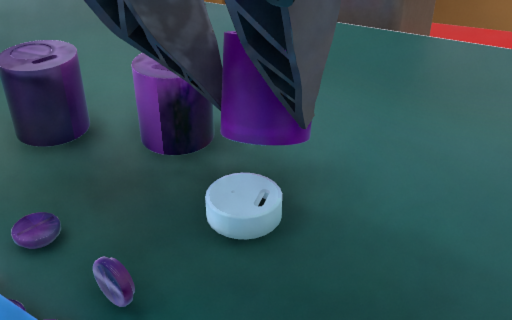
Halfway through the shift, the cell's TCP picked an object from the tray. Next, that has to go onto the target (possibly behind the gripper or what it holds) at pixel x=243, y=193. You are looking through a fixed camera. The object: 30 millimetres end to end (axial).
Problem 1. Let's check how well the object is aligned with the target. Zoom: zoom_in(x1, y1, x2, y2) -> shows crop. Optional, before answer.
zoom_in(180, 30, 420, 270)
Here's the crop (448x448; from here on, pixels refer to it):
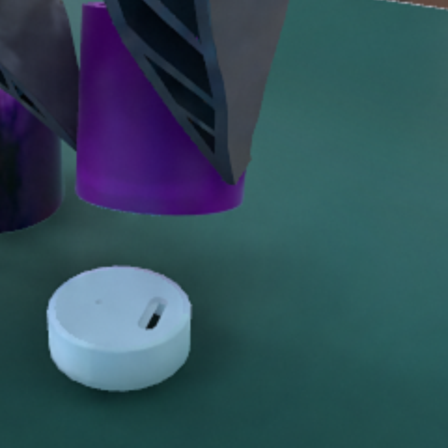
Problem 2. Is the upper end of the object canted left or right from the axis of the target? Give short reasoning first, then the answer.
Leading end at (159, 196)
10 mm back along its center line: (162, 135)
If it were straight, that would be at (160, 142)
The difference has a component of 2.9 px right
At about 6.29 px/mm, that's 2.9 / 6.29 = 0.5 mm
Its upper end leans asin(0.5 / 10) = 3° that way, so its leading end points left
Answer: right
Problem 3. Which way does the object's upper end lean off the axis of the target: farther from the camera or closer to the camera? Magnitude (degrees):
farther, 19°
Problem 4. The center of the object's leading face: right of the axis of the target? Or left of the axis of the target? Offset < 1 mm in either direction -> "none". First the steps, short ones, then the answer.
Leading end at (159, 196), target at (119, 305)
Gap along the axis ≈ 12.6 mm
Pushed straight on, it lands at (158, 259)
Its miss has a component of 39.0 px right
Scale that way ≈ 6.08 px/mm
Offset = 39.0 / 6.08 = 6.4 mm
Answer: right
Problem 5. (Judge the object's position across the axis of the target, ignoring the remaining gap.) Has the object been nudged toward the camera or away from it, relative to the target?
Away from it
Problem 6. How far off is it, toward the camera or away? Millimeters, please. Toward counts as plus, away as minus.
-12.9 mm
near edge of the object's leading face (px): (162, 215)
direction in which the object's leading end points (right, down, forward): [-0.05, 0.96, 0.26]
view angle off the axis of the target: 53°
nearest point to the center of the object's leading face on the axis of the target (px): (118, 239)
